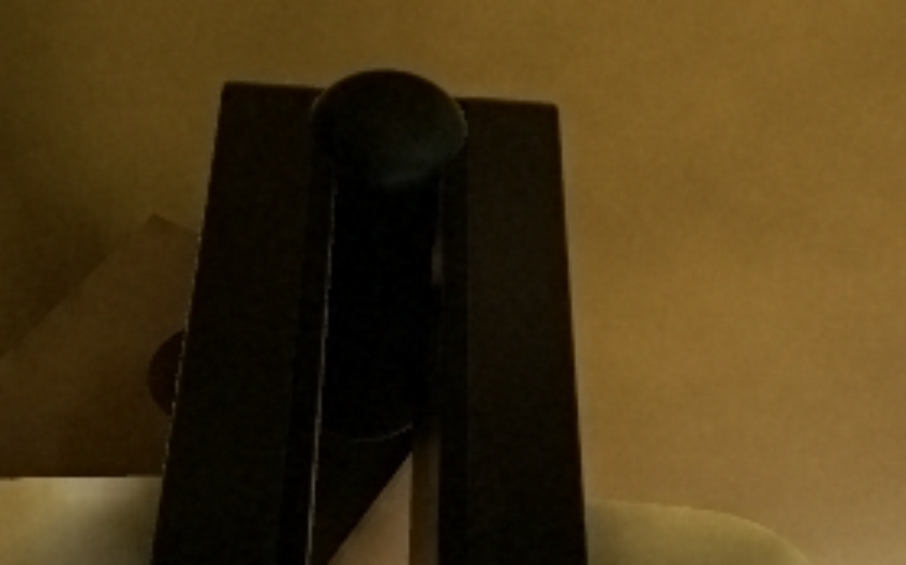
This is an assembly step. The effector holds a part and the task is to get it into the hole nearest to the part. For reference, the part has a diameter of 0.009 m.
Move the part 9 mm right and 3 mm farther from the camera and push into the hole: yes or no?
No. That move goes the wrong way. Tilt the part's tail end 3° farther from the camera, pivoting on its leading end. Move the part 9 mm left and 3 mm farther from the camera. Then guide it straight in.
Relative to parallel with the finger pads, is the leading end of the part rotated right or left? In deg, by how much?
0°
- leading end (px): [362, 396]
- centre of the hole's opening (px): [225, 375]
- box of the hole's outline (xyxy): [147, 320, 302, 433]
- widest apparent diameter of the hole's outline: 155 px
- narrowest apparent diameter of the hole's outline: 113 px
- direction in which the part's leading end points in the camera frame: [-0.13, 0.75, 0.65]
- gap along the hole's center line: 1 mm
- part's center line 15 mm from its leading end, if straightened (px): [378, 222]
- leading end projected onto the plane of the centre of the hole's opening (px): [360, 411]
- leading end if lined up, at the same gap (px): [226, 360]
